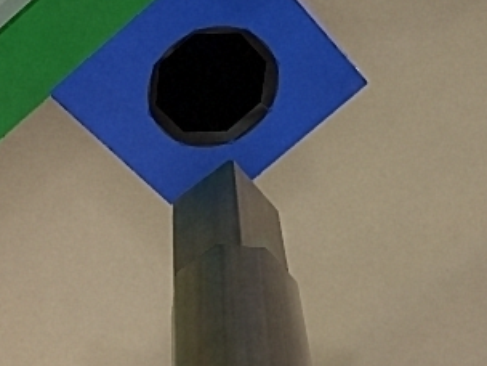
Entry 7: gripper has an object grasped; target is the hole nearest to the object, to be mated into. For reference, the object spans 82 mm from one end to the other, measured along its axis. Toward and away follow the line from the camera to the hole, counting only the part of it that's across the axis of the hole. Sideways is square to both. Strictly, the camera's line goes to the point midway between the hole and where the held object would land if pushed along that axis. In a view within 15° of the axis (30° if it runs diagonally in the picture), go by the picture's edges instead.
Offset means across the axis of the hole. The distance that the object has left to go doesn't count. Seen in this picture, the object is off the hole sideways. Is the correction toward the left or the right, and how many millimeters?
Toward the right, 4.7 mm
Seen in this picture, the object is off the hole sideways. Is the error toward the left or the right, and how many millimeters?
Toward the left, 4.7 mm
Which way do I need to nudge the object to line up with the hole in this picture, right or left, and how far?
Right, 4.7 mm
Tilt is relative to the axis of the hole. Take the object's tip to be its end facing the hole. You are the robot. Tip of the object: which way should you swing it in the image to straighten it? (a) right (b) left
b
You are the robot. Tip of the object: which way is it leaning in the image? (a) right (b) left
a
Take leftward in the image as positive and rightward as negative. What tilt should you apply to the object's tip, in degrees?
9°
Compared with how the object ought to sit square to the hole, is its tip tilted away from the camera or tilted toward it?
Away from the camera
